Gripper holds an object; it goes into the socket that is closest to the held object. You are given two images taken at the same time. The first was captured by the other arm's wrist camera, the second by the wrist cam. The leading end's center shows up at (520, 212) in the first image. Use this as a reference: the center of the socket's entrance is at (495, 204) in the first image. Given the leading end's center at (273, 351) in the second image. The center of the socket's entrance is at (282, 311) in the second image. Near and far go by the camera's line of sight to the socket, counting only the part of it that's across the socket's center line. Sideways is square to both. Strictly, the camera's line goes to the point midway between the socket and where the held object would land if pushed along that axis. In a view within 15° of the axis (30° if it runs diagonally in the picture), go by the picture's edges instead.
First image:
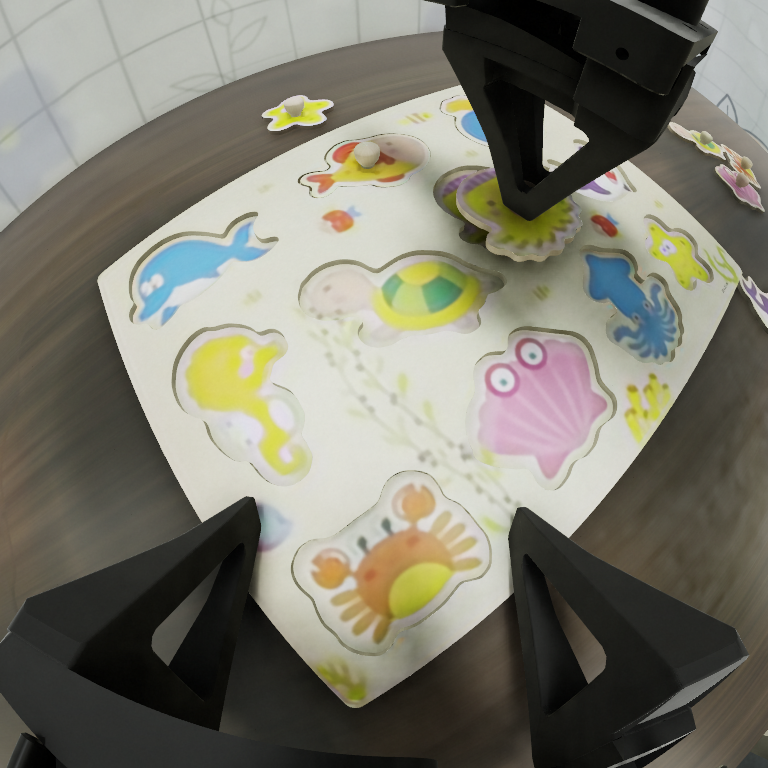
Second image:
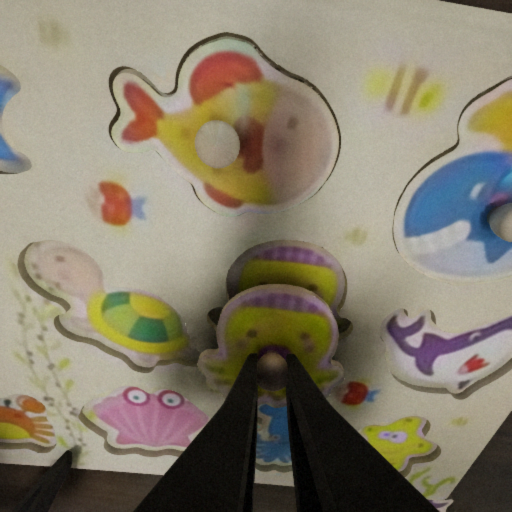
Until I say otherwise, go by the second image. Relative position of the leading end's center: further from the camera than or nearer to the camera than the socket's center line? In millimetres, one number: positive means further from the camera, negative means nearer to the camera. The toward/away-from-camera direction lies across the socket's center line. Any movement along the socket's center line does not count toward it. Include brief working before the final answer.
The second image: leading end at (273, 351), socket at (282, 311)
The first image: leading end at (520, 212), socket at (495, 204)
Let g be the gap along the axis, d the offset away from the second image's camera, and s the offset to the right in the second image
s ≈ -5.8 mm
In the second image it looks 15.5 mm out along the axis: 0.58 g + 0.81 d + 0.03 s = 15.5
In the first image it looks 0.1 mm out along the axis: 0.76 g - 0.17 d + 0.62 s = 0.1
Solving: g = 7.9 mm, d = 13.7 mm
Answer: 13.7

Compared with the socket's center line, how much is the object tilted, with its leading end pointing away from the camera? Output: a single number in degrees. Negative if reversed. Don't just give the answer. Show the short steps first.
Leading end at (273, 351)
10 mm back along its center line: (274, 369)
If it were straight, that would be at (274, 371)
The difference has a component of 1.5 px nearer to the camera
At about 2.01 px/mm, that's 1.5 / 2.01 = 0.7 mm
Its rear end leans asin(0.7 / 10) = 4° that way, so its leading end points further from the camera
Answer: 4

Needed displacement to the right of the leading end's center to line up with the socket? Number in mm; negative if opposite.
5.8
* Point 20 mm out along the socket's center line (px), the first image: (505, 172)
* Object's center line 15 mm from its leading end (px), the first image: (527, 187)
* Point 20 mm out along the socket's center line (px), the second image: (288, 344)
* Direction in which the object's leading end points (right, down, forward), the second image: [0.02, -0.33, 0.94]
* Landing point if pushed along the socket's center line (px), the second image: (272, 338)
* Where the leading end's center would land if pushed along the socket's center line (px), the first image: (516, 224)

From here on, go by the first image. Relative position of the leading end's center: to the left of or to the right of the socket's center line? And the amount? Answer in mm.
Right, 12.1 mm

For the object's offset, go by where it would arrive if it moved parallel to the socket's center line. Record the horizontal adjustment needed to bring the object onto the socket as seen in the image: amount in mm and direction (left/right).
12.1 mm left
